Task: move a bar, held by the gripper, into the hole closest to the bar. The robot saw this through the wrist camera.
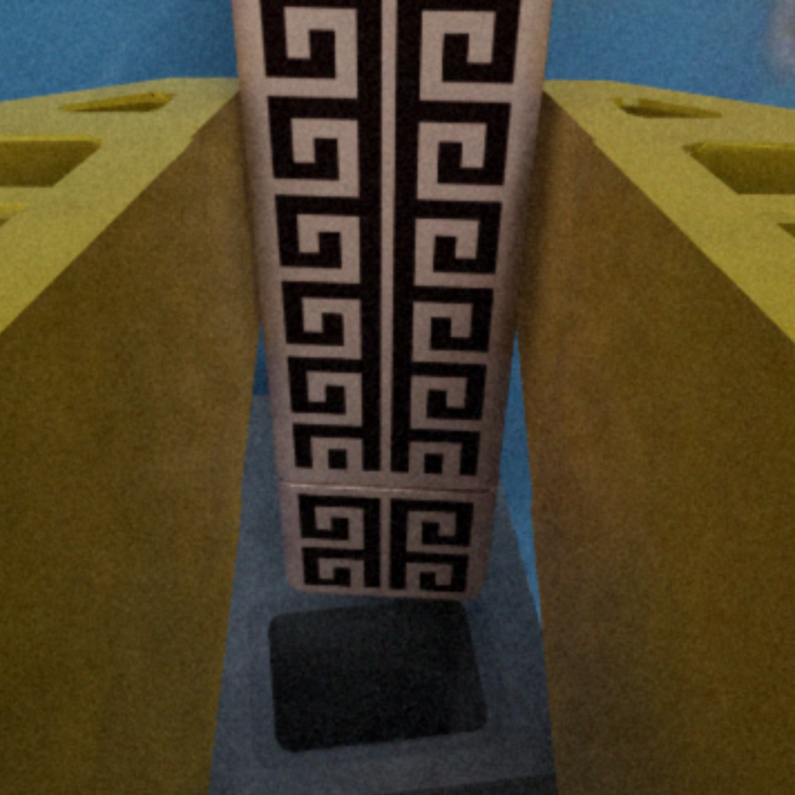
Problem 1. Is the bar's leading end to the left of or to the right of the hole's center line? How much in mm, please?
0.8 mm right

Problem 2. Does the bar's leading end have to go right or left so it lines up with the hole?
Left

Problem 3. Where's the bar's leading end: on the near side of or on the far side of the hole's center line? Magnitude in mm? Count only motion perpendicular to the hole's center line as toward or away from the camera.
2.3 mm to the far side

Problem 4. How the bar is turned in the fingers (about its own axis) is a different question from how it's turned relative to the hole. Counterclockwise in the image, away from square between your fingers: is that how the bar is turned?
No

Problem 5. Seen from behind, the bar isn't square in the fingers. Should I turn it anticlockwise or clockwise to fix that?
anticlockwise

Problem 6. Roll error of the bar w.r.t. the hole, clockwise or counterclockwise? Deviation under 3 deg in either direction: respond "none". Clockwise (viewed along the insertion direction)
Clockwise

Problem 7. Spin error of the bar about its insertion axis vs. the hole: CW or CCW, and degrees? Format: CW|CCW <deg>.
CW 11

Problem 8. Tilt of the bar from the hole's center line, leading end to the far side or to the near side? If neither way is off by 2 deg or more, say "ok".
ok

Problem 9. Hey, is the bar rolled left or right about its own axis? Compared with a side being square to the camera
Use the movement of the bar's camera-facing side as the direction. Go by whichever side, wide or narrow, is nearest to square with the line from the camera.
Left
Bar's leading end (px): (385, 548)
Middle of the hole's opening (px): (374, 670)
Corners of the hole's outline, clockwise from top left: (267, 614), (462, 595), (491, 729), (276, 754)
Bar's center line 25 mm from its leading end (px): (387, 358)
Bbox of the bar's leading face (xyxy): [285, 493, 479, 609]
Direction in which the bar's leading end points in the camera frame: [0.01, 0.73, 0.68]
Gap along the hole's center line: 18.4 mm
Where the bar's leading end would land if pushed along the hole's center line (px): (382, 650)
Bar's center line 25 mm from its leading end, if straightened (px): (391, 362)
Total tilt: 1 deg
